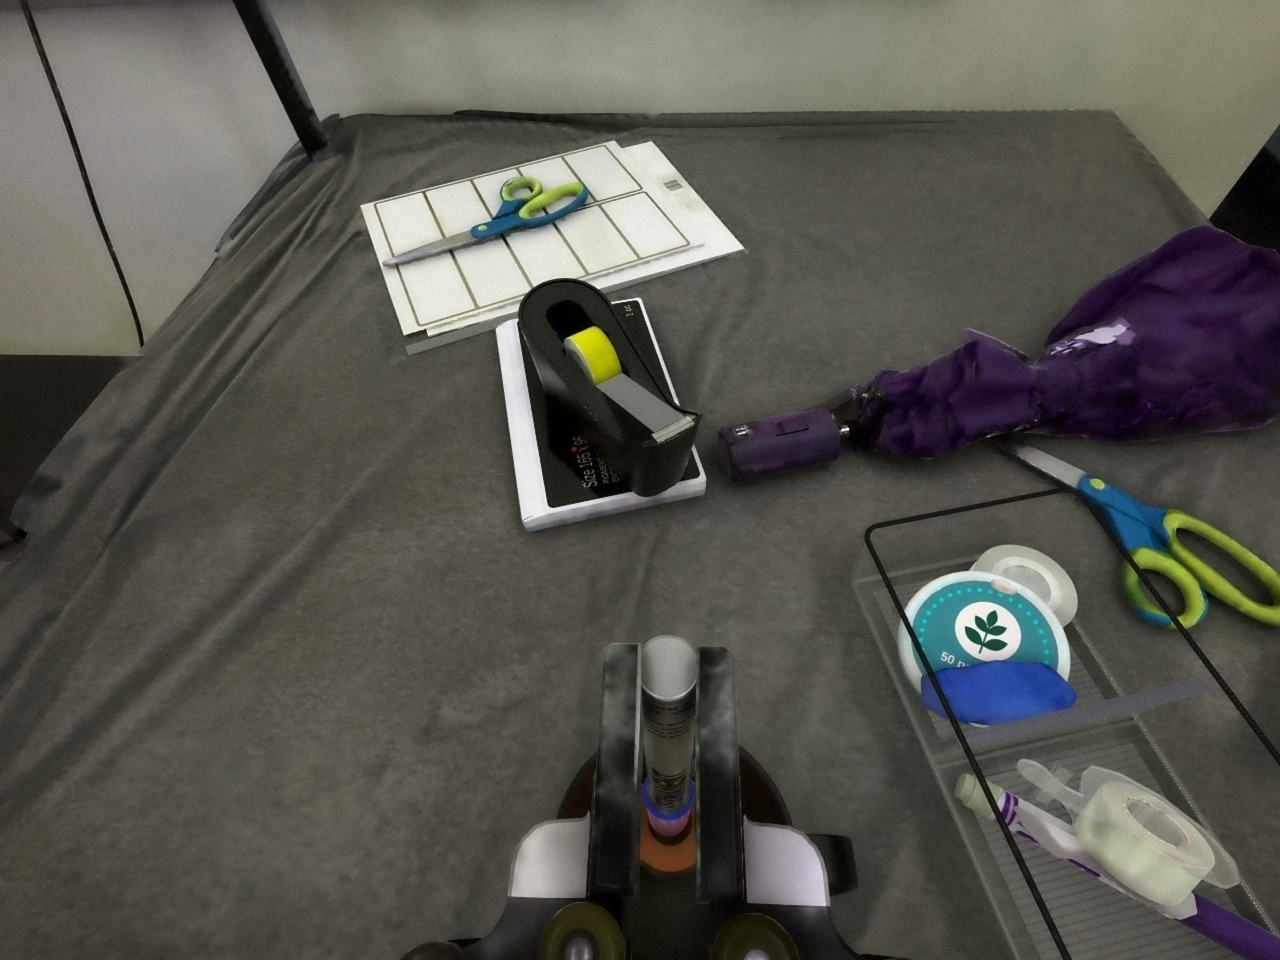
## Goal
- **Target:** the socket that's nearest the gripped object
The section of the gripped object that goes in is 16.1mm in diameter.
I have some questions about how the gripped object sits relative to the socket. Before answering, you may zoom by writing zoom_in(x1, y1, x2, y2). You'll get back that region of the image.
zoom_in(610, 750, 730, 870)
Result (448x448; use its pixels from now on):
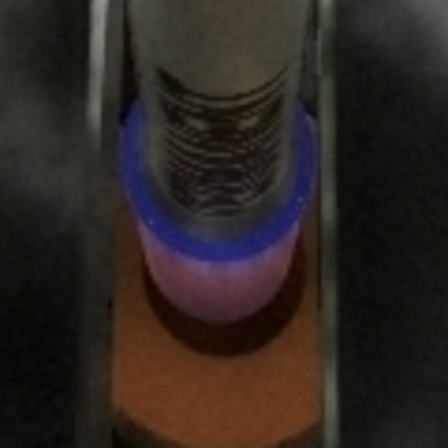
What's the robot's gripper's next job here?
Move the gripped object 0.5 mm right and 2.0 mm down in the image. Then push it straight in.
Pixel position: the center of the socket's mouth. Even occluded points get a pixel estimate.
[223, 262]
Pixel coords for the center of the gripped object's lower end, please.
[218, 238]
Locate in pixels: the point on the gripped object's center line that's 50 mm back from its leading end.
[217, 146]
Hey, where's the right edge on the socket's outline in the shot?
[306, 261]
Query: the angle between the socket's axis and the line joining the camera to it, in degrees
8 deg
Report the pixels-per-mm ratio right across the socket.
9.5
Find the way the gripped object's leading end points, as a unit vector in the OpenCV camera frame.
[0.04, 0.59, 0.81]
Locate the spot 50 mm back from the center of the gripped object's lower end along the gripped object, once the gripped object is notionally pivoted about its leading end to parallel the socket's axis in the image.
[220, 146]
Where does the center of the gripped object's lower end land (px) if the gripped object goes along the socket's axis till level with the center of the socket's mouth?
[218, 240]
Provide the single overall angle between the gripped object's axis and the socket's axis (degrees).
0 deg
